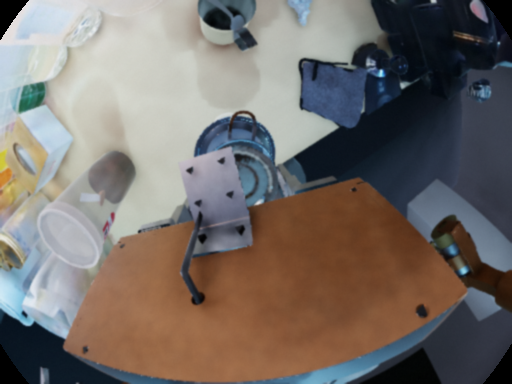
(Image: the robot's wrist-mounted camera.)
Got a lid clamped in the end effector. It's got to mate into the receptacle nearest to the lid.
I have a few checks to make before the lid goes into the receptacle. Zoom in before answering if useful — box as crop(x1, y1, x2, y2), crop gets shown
crop(170, 100, 300, 230)
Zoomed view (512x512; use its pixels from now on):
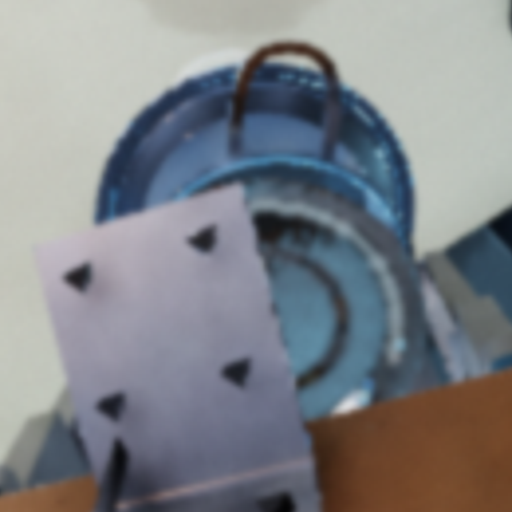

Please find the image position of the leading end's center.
[266, 321]

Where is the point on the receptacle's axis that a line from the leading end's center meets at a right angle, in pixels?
[279, 306]

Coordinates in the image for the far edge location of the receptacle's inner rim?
[301, 399]

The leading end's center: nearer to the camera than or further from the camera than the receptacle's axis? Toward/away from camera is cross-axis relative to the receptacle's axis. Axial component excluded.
Further

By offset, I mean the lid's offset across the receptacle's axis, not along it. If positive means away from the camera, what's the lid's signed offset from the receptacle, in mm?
+3.0 mm

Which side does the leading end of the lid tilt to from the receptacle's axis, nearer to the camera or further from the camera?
Further

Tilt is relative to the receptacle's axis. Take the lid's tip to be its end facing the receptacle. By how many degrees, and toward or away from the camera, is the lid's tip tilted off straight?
4 degrees, away from the camera.

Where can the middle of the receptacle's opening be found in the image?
[275, 291]

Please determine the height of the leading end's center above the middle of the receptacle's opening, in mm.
7.8 mm

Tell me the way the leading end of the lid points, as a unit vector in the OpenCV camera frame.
[-0.07, -0.49, 0.87]

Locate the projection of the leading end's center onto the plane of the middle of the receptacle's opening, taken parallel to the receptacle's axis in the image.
[263, 306]
